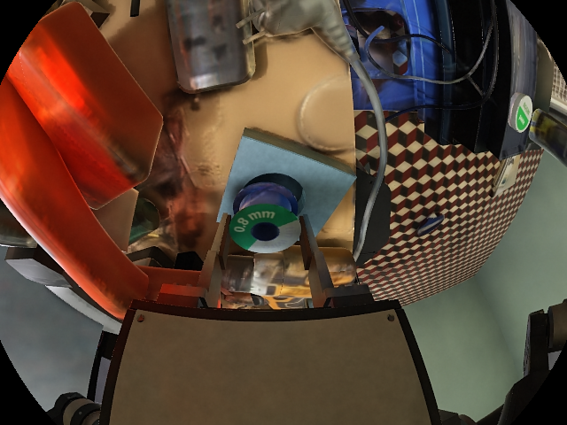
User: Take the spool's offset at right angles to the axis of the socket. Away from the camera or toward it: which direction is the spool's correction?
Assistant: Toward the camera.
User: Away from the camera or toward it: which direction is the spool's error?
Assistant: Away from the camera.
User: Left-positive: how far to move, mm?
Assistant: -6.7 mm
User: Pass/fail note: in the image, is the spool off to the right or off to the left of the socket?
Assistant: Off to the left
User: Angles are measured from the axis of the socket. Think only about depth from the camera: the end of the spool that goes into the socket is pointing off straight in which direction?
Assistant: Toward the camera
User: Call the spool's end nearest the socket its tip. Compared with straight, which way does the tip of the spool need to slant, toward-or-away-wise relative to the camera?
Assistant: Away from the camera
